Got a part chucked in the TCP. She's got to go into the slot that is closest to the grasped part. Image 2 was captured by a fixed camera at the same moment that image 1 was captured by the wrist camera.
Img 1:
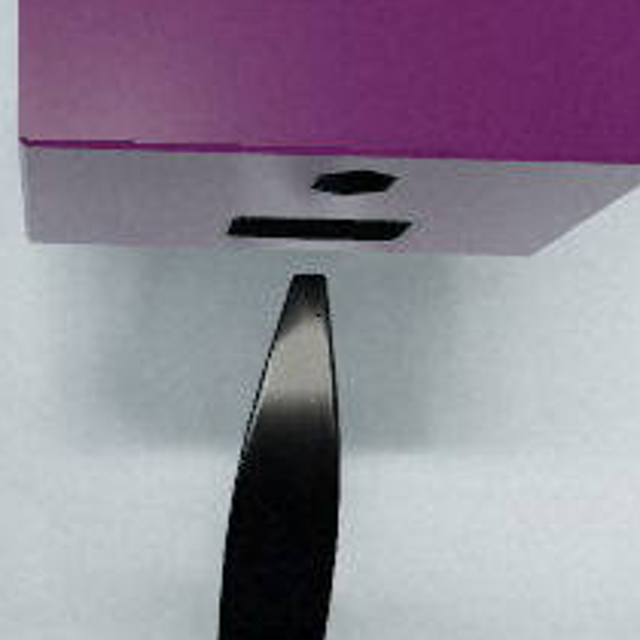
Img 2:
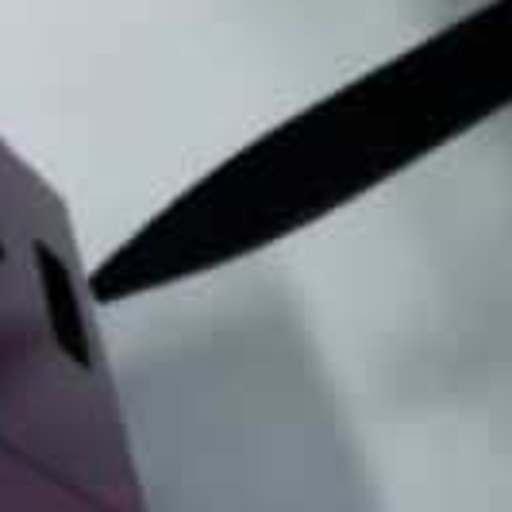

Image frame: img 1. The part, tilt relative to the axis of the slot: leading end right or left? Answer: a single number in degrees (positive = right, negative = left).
+1

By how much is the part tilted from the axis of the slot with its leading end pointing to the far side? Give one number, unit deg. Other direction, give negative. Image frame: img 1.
+1

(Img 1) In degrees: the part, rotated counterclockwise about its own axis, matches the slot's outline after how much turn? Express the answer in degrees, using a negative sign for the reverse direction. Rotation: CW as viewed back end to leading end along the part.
-8
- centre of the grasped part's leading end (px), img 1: (309, 275)
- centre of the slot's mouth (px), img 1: (316, 229)
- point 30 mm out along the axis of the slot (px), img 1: (292, 524)
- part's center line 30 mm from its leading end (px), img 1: (281, 563)
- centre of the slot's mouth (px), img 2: (63, 304)
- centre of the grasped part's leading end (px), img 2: (93, 292)
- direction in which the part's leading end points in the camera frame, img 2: [-0.81, 0.45, 0.38]
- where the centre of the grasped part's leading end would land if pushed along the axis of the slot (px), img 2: (65, 308)
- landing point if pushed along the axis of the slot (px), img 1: (312, 230)
